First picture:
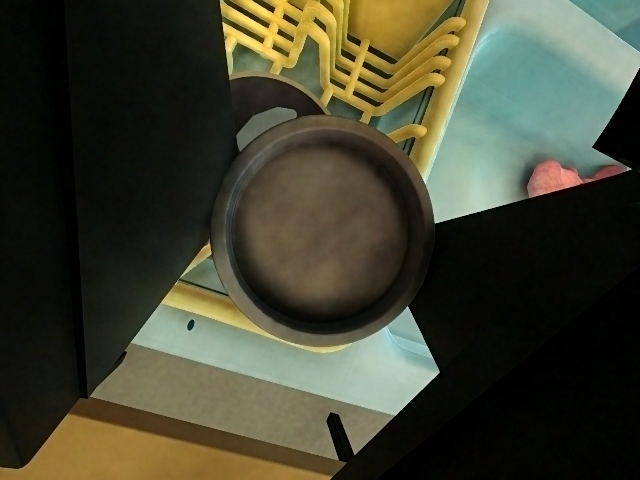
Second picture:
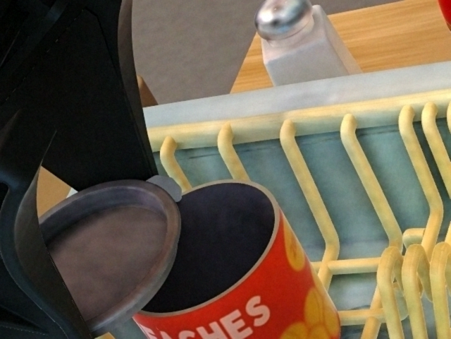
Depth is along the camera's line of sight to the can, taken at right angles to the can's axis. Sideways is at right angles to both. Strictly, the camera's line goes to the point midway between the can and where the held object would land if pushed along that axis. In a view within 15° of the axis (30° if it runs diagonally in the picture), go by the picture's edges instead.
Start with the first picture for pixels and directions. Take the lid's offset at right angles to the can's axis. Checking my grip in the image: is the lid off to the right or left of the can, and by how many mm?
Right, 19.0 mm
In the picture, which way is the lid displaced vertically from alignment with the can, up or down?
Down
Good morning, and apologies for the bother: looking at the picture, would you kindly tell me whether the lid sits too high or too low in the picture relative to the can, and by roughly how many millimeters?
Too low, by 26.1 mm
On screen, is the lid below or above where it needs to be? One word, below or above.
below
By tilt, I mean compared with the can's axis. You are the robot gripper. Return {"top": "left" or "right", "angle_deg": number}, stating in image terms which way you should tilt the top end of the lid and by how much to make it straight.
{"top": "left", "angle_deg": 2}
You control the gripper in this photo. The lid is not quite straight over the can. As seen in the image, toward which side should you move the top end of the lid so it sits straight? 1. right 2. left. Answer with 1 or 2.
2
